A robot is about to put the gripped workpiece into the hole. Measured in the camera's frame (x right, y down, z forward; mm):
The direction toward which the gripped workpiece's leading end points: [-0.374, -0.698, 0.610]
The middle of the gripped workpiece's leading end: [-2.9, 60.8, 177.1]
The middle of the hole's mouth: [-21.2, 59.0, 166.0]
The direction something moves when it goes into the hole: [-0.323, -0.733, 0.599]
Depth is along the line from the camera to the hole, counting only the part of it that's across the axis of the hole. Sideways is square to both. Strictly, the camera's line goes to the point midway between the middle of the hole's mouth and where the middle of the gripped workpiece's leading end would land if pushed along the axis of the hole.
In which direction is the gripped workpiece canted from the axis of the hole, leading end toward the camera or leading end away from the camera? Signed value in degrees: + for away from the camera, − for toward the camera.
2

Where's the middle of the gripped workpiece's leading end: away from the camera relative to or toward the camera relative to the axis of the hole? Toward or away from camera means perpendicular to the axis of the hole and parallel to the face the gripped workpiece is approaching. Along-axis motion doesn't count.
away

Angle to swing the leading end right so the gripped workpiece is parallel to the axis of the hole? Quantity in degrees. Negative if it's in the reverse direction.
3

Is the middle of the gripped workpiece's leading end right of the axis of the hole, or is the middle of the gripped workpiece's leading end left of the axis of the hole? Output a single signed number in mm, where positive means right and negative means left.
18.7
